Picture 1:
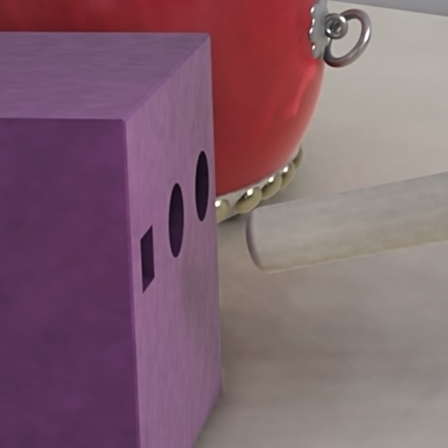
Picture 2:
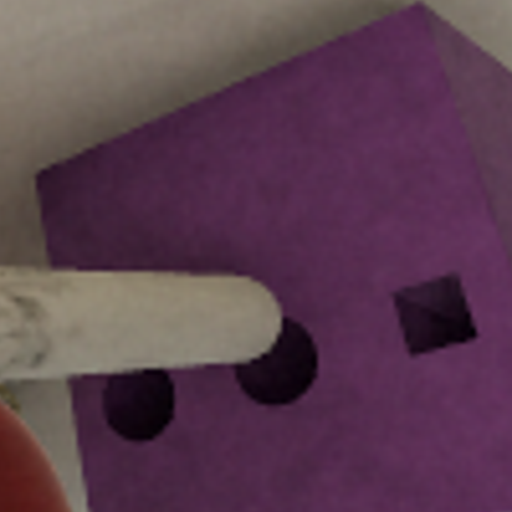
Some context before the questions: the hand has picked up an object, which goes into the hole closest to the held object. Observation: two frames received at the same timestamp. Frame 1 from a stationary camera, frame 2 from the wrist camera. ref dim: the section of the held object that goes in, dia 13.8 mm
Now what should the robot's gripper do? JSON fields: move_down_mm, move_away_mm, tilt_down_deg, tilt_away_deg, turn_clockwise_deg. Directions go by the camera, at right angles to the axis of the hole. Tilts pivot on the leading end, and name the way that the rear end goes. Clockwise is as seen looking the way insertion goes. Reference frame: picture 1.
{"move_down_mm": -4.2, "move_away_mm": 3.9, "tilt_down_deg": 11, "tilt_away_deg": 6, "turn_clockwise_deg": 0}
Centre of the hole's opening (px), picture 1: (176, 220)
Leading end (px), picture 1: (252, 242)
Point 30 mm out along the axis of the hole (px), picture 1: (318, 223)
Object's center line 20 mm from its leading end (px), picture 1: (345, 225)
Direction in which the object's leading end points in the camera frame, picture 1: [-0.95, 0.17, 0.27]
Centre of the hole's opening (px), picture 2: (274, 360)
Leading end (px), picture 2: (245, 318)
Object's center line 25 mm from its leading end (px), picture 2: (175, 319)
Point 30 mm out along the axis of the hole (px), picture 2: (179, 329)
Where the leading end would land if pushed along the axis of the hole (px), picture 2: (296, 336)
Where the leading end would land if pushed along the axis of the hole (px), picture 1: (172, 240)
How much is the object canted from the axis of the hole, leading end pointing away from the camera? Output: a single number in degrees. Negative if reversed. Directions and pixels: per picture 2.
9
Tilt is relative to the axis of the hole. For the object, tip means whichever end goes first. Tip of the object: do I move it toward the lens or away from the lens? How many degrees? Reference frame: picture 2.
Toward the lens, 9°
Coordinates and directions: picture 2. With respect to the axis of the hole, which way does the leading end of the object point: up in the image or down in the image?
Up
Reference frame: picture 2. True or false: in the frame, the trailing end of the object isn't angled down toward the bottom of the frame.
False
